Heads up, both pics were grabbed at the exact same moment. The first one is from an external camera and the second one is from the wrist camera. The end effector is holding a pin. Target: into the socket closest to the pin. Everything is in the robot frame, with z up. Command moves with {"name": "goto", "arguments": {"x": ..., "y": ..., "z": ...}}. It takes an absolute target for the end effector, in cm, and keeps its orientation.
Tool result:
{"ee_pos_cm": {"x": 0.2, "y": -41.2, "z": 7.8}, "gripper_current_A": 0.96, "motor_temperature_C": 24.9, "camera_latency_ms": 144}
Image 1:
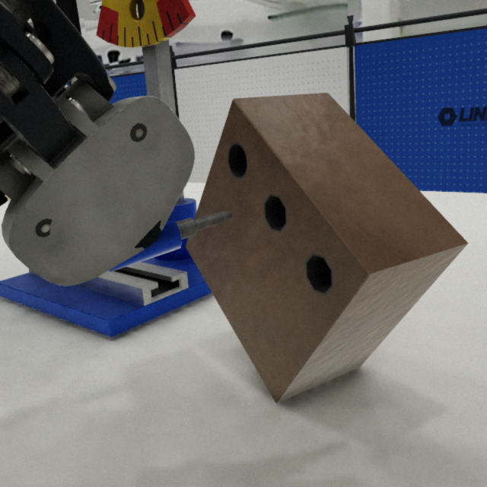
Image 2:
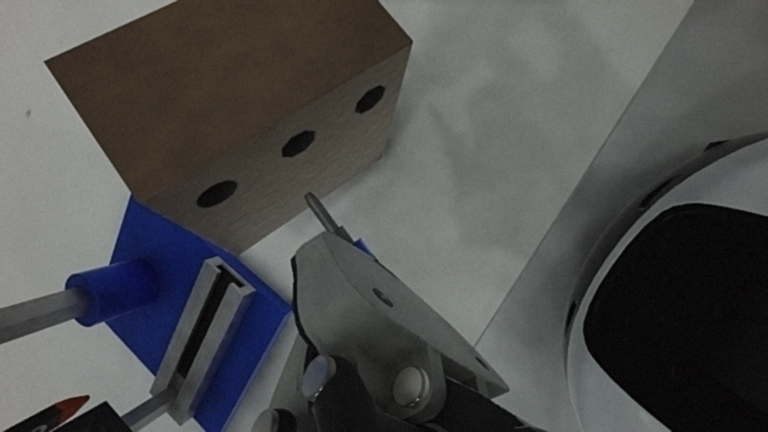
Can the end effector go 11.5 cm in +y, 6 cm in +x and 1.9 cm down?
{"name": "goto", "arguments": {"x": 6.2, "y": -29.7, "z": 5.9}}
